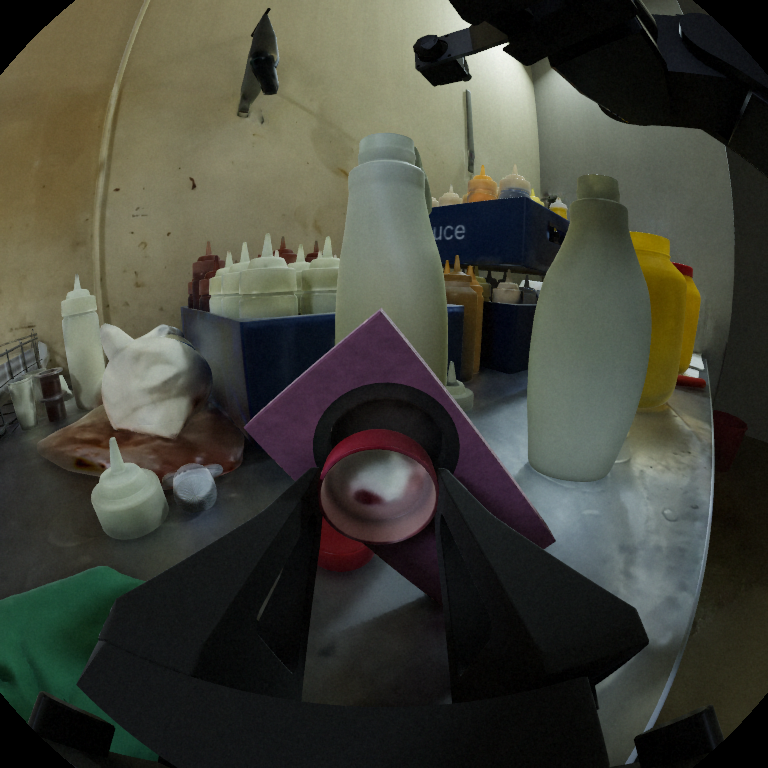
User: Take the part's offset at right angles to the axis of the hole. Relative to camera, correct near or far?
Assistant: Near
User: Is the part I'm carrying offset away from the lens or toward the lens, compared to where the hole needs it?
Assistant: It's offset away from the lens.
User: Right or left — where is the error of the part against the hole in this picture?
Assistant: Left
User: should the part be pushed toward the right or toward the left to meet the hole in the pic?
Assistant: toward the right
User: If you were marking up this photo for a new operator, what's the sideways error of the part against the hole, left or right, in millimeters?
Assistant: Left, 2.0 mm
